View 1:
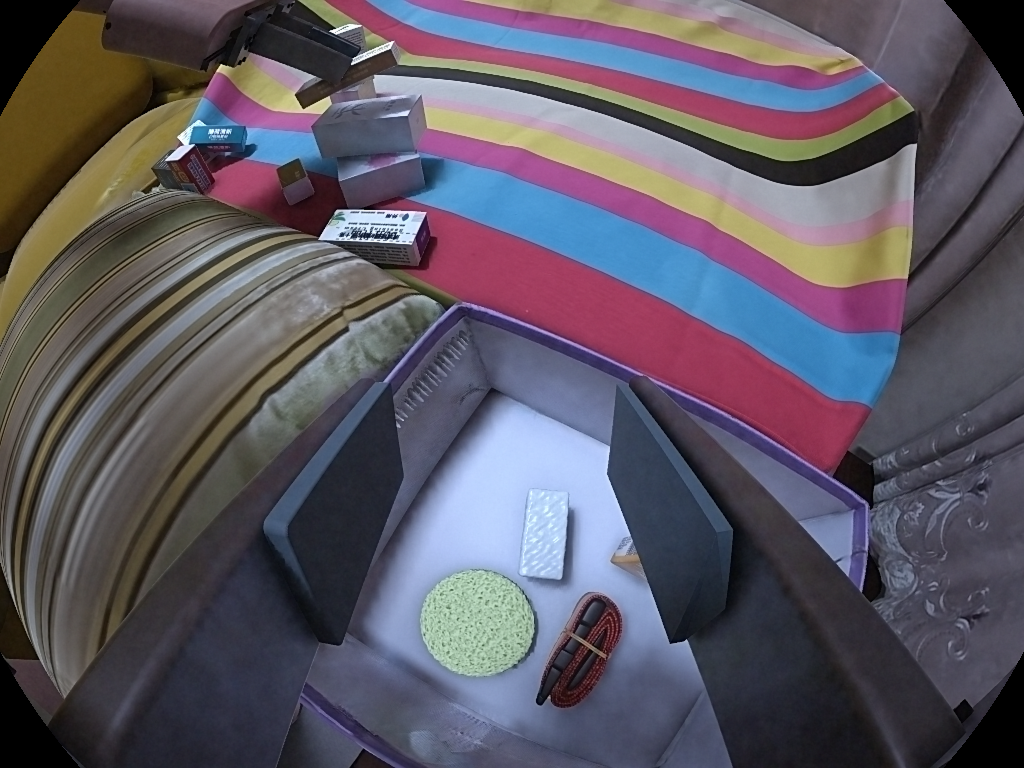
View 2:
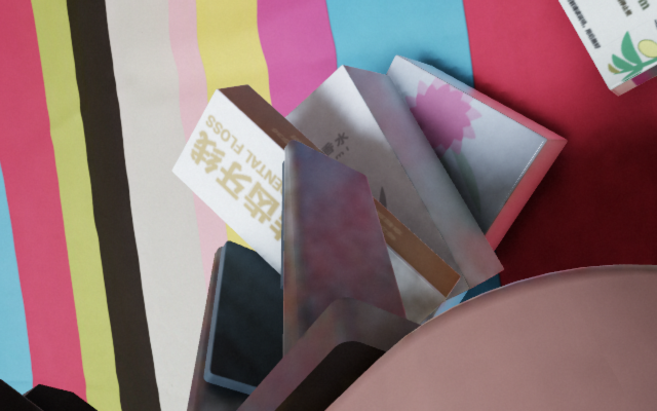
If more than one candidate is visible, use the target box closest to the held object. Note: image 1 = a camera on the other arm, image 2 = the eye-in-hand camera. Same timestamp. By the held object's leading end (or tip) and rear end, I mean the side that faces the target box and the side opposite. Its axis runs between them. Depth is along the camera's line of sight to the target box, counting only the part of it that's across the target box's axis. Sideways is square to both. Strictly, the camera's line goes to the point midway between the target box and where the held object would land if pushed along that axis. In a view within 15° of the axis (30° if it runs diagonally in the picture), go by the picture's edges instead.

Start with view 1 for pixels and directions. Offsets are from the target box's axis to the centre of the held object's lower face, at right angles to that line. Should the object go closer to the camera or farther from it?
Farther

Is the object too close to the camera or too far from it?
Too close

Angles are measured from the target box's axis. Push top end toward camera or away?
toward

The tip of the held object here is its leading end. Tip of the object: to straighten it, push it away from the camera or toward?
Away

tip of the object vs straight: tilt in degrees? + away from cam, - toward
-6°

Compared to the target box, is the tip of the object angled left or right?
Right.

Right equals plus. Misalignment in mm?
-5.3 mm

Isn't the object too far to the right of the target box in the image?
No

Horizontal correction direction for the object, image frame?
right
